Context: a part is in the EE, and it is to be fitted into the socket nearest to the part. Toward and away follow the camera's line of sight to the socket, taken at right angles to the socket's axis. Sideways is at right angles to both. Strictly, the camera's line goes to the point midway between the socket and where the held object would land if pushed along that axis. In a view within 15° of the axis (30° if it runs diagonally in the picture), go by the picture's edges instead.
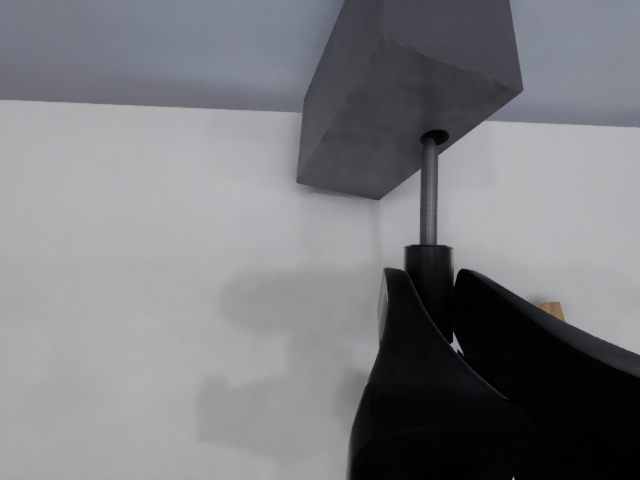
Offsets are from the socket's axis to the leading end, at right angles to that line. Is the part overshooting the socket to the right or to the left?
left
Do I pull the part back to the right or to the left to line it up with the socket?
right
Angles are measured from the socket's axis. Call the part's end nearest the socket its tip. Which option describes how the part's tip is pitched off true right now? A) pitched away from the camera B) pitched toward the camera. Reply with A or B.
B
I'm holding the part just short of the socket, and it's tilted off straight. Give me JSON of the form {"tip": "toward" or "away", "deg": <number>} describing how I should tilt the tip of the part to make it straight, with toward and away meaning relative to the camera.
{"tip": "away", "deg": 12.7}
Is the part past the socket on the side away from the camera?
No
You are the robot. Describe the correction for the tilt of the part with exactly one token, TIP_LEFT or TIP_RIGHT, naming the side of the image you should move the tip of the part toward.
TIP_LEFT
